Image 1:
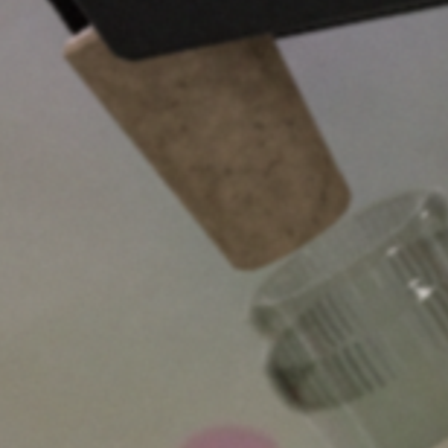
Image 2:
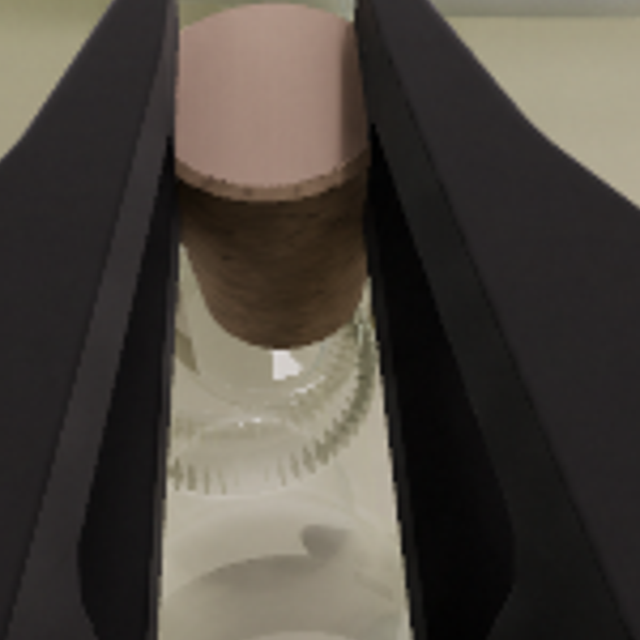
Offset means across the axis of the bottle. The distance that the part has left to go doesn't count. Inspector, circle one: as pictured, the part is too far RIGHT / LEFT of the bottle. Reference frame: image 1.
Left
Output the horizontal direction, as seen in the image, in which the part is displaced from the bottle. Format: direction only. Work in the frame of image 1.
left
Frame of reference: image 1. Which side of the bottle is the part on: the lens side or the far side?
the far side
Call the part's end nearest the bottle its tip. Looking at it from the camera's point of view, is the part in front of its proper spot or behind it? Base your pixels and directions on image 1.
behind
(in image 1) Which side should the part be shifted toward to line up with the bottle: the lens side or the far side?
the lens side
